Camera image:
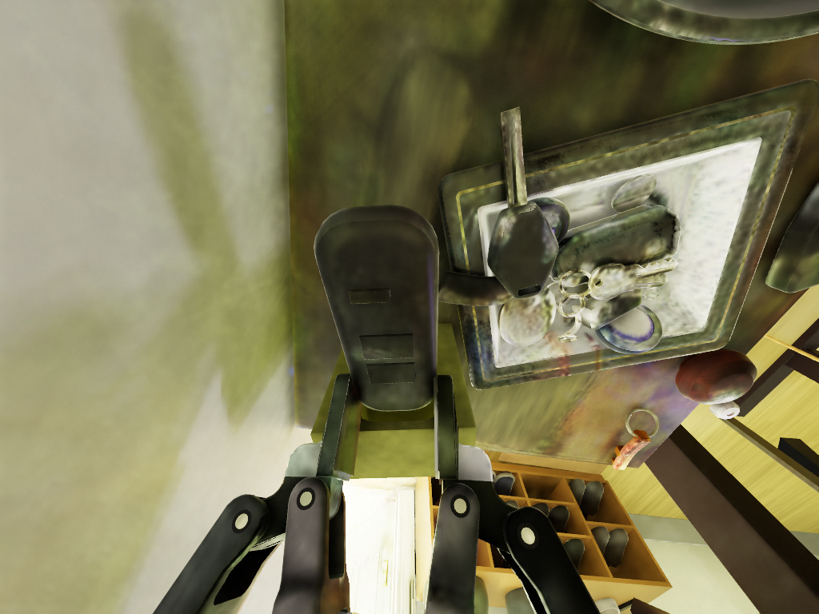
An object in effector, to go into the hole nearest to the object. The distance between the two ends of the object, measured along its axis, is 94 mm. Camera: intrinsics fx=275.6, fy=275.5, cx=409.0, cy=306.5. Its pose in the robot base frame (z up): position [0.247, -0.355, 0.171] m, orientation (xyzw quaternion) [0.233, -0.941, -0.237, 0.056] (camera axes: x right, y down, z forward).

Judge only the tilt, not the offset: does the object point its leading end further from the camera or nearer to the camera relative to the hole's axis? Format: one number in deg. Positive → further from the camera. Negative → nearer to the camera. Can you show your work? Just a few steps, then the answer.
If it were straight, the object would be seen about 43° from end-on
It's seen about 32° from end-on
Its tail end leans 43 - 32 = 11° nearer to the camera, so its leading end points further from the camera
Final answer: 11
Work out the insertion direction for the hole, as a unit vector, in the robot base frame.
[-0.52, 0.86, 0.00]
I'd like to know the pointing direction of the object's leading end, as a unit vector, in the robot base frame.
[-0.50, 0.84, -0.19]
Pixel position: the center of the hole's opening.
(399,408)
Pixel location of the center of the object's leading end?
(398,403)
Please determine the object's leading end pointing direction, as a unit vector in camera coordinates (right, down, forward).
[0.05, 0.77, 0.63]
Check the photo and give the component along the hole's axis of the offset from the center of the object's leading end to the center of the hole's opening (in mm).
3.5 mm
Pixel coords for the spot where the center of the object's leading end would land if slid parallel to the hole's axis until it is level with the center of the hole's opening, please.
(398,408)
